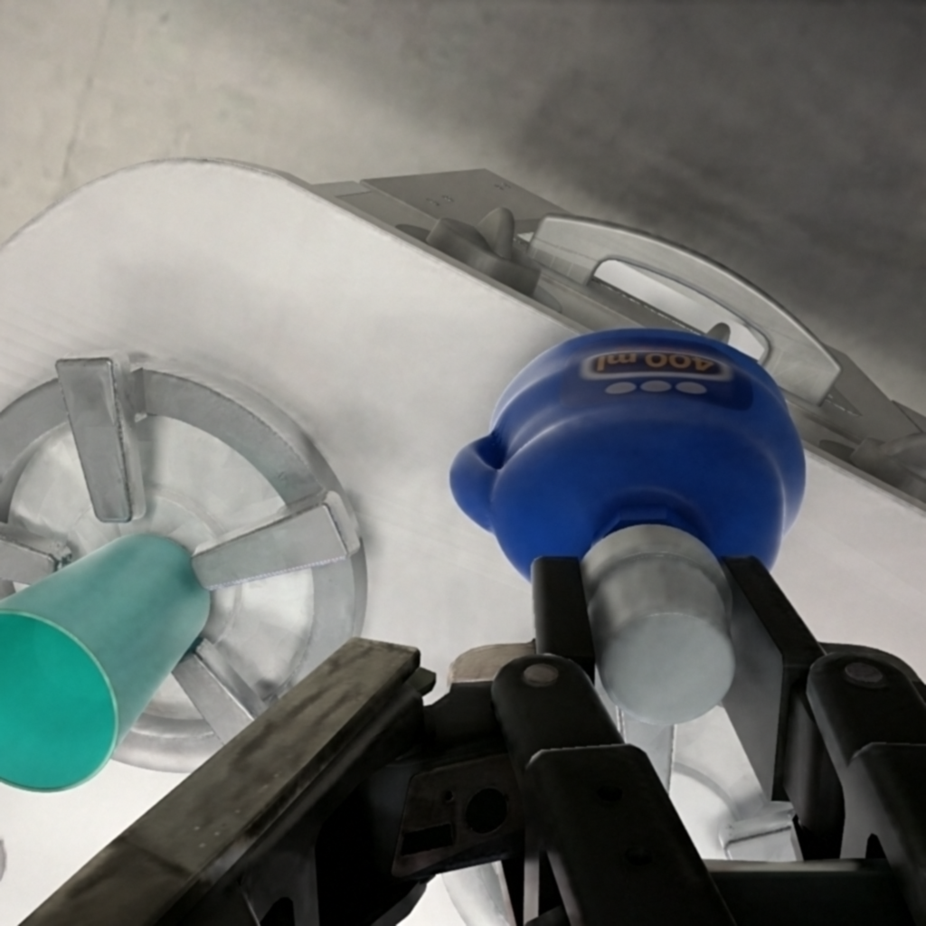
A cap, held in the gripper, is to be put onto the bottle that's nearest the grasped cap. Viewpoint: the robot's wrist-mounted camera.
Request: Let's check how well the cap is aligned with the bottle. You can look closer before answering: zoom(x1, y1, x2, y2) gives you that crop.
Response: zoom(510, 400, 800, 690)
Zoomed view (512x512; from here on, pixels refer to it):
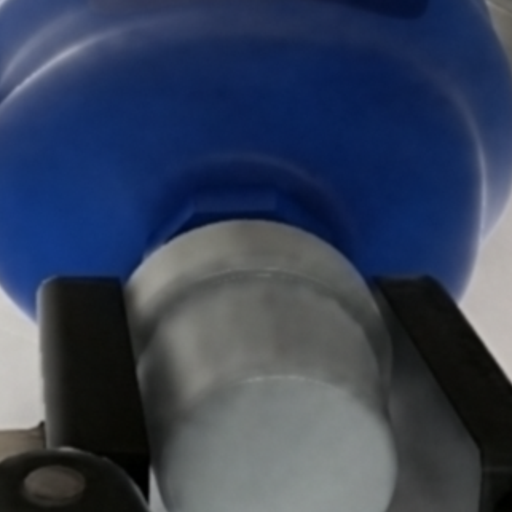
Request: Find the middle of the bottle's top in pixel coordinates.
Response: (239, 301)
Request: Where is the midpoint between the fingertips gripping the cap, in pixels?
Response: (234, 373)
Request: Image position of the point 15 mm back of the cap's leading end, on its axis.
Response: (263, 423)
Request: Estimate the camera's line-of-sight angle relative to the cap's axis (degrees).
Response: 27
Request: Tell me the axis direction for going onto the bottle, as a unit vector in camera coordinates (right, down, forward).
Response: [0.17, -0.28, 0.94]
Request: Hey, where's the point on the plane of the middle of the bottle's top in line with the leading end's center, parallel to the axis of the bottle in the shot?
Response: (242, 300)
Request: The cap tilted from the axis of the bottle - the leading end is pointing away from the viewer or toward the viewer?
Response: toward
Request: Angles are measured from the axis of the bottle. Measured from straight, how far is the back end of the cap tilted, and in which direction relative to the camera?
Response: 3°, away from the camera
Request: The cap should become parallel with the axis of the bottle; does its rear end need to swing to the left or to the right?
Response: left
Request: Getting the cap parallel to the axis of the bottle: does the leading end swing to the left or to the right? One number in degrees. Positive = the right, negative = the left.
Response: 7
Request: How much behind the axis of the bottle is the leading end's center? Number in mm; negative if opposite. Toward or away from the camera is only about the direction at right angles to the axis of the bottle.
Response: -0.1
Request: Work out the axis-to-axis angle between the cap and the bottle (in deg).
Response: 8
